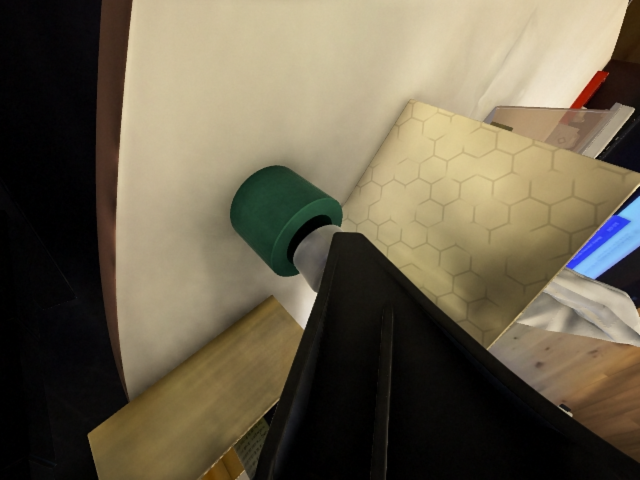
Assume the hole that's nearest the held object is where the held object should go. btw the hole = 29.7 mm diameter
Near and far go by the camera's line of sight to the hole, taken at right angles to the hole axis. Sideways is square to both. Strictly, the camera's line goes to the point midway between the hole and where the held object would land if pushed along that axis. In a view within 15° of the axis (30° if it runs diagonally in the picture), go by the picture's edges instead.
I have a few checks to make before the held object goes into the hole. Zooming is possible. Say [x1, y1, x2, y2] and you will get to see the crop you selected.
[260, 170, 380, 290]
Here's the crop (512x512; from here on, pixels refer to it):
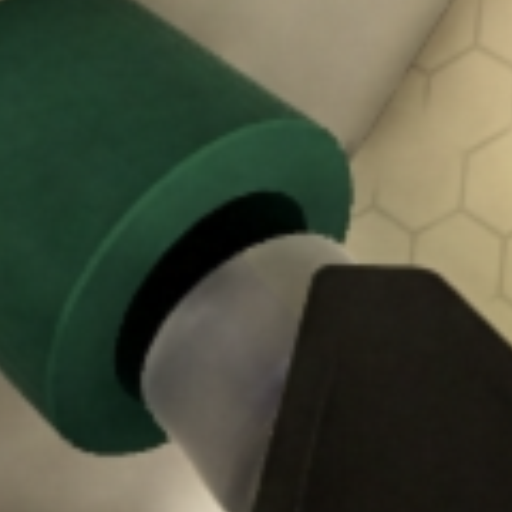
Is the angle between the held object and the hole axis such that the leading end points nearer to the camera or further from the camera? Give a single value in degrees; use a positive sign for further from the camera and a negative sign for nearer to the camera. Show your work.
Leading end at (248, 331)
10 mm back along its center line: (299, 390)
If it were straight, that would be at (309, 383)
The difference has a component of 3.0 px nearer to the camera
At about 3.52 px/mm, that's 3.0 / 3.52 = 0.9 mm
Its rear end leans asin(0.9 / 10) = 5° that way, so its leading end points further from the camera
=> 5
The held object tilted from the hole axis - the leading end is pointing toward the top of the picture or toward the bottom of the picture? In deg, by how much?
8 deg up
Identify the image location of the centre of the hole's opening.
(216, 300)
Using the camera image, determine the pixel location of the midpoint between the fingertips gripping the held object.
(397, 337)
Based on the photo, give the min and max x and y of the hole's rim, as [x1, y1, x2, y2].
[114, 190, 306, 402]
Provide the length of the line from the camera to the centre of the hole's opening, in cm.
11.9 cm
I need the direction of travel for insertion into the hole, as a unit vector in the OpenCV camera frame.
[-0.68, -0.56, 0.47]
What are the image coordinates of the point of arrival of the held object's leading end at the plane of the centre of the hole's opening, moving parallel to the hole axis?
(221, 308)
